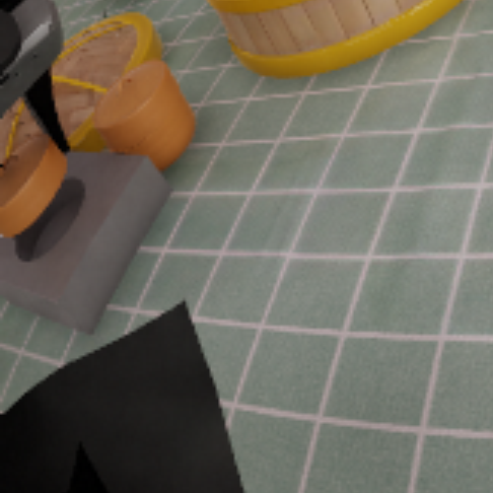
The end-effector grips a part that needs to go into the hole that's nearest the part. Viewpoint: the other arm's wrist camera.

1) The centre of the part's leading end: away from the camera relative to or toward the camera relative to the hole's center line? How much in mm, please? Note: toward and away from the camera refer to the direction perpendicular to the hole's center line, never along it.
Hard to tell from this view: probably between 12.0 mm toward and 7.0 mm away. A closer look or another angle would help.
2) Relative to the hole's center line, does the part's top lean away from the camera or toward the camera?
away
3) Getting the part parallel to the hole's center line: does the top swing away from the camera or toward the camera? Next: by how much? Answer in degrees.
3 degrees toward
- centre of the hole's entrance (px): (49, 218)
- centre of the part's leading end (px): (32, 195)
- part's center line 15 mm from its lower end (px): (16, 175)
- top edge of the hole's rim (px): (81, 180)
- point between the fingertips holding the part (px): (26, 187)
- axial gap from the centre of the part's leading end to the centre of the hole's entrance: 19.1 mm
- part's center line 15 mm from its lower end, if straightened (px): (17, 175)
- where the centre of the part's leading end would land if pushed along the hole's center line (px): (52, 218)
